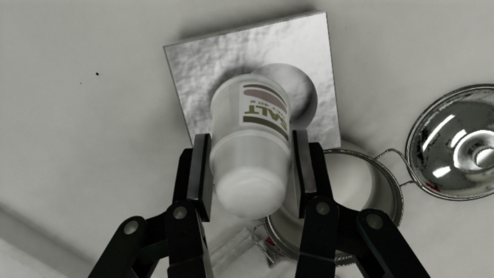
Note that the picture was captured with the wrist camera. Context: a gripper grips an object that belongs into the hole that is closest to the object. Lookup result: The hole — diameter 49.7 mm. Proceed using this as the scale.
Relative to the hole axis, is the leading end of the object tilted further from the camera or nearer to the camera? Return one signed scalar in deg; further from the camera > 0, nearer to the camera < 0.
-12.9
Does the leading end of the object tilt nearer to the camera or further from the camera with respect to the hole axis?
nearer
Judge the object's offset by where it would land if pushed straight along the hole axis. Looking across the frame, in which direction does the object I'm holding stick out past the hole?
To the left.
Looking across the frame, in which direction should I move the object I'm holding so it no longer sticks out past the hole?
To the right.
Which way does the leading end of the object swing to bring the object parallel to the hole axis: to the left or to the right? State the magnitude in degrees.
right, 3.3°
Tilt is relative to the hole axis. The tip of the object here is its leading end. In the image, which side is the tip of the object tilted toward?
Left
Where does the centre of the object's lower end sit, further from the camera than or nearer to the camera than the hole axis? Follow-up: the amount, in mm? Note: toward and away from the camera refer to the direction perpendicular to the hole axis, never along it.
0 mm
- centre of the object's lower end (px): (250, 110)
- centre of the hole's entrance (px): (277, 103)
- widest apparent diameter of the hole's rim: 80 px
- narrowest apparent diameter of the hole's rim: 77 px
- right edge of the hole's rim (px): (317, 105)
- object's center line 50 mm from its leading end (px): (249, 166)
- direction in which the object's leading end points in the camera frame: [0.02, -0.57, 0.82]
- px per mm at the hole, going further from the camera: 1.6
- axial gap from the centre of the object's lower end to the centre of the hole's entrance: 20 mm
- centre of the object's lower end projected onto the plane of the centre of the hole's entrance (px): (252, 101)
